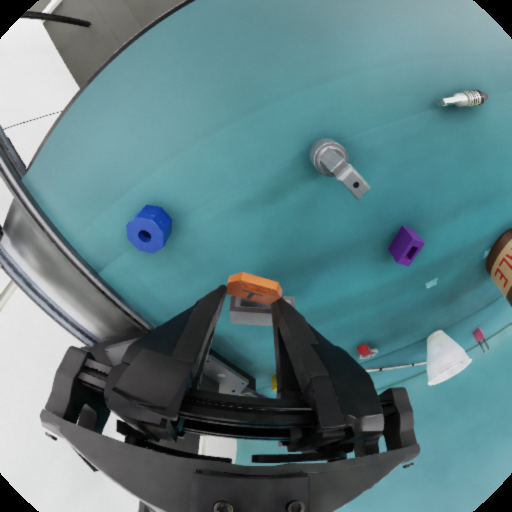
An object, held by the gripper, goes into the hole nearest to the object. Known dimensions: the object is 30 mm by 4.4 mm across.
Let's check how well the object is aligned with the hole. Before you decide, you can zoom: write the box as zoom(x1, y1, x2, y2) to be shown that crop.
zoom(190, 200, 330, 340)
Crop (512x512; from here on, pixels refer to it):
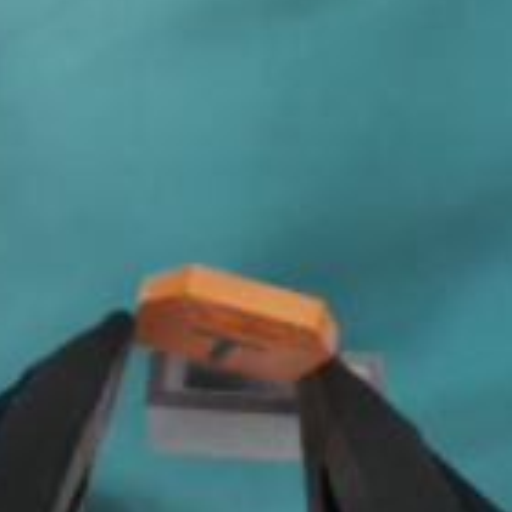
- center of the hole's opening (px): (267, 379)
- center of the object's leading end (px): (211, 353)
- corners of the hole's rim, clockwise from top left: (185, 359), (348, 368), (348, 397), (183, 388)
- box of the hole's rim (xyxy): [183, 359, 348, 397]
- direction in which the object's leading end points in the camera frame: [-0.15, 0.32, 0.93]
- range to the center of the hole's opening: 16.2 cm
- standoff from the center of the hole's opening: 4.6 mm
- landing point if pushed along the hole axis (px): (210, 360)
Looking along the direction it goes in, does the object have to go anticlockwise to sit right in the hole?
Yes
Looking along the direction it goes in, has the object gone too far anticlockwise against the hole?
No
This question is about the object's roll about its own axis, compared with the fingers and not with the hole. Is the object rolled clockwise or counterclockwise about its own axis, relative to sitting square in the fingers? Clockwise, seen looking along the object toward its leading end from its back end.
clockwise
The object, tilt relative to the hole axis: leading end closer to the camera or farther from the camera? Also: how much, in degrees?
farther, 7°
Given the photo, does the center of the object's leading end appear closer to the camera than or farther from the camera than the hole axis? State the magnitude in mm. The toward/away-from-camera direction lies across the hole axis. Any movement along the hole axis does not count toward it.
farther, 0.7 mm
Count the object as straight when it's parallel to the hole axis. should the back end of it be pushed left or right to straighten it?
left
